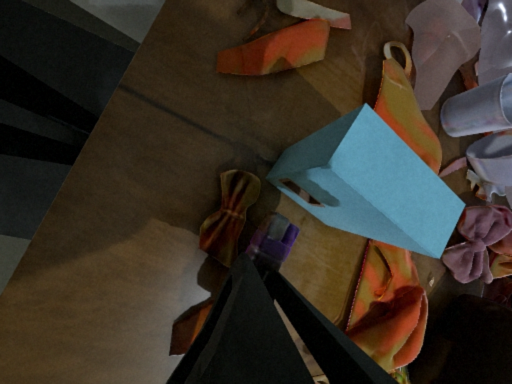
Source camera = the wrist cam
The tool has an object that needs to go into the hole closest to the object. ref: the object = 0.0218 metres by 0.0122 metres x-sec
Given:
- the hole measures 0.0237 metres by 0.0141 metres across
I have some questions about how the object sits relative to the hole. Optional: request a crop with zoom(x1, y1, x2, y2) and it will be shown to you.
zoom(240, 140, 390, 290)
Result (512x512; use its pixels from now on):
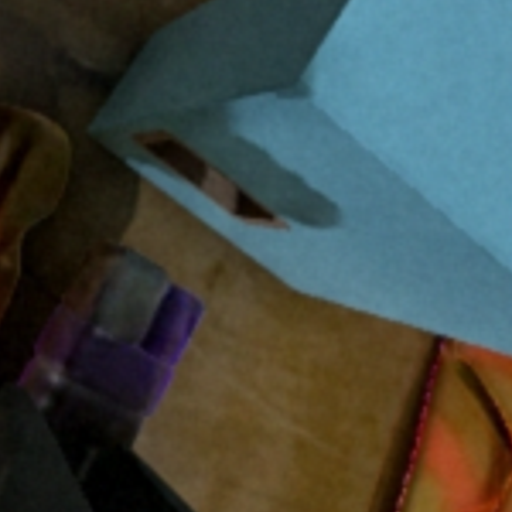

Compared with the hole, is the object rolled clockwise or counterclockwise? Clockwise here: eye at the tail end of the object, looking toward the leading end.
clockwise

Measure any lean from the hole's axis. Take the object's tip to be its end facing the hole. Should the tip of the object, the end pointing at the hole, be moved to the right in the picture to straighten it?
Yes

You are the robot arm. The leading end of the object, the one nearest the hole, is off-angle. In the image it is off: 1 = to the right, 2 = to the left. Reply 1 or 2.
2

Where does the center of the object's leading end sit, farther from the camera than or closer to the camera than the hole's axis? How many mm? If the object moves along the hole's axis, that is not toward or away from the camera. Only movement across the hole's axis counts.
Can't tell exactly from this view: somewhere between 1.0 mm closer and 9.0 mm farther. I'd look again from closer, or from another side.

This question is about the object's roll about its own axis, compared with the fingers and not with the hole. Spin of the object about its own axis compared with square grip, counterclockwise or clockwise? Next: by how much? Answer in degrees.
11° clockwise

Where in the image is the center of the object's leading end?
[153, 265]

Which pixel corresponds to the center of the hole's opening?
[207, 181]

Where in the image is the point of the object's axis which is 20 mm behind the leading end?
[99, 366]

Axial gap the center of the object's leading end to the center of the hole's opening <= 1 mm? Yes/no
no

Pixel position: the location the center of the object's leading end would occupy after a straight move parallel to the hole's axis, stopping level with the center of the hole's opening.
[204, 185]
